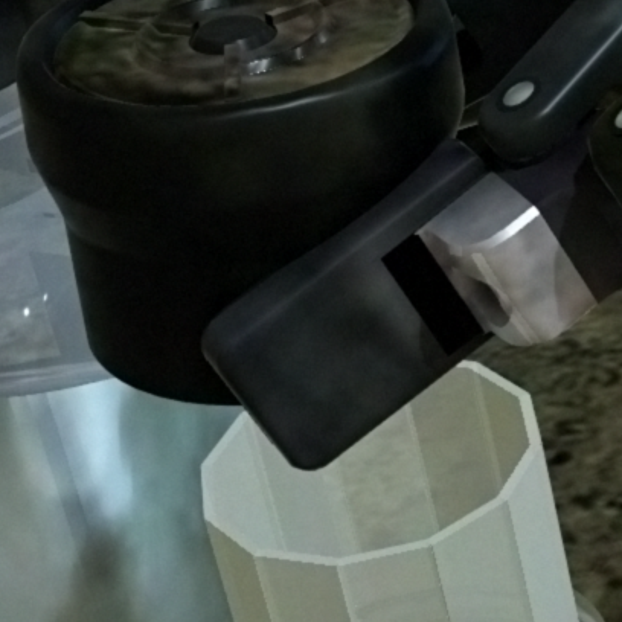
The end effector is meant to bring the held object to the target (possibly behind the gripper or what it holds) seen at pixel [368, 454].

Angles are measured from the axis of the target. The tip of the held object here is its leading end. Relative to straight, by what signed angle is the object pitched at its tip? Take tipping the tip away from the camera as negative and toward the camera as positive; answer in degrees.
+2.2°

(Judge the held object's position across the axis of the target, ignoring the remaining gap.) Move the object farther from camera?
No

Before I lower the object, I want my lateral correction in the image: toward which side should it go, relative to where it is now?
The right.

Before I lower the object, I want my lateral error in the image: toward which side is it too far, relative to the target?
The left.

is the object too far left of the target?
yes

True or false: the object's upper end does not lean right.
false
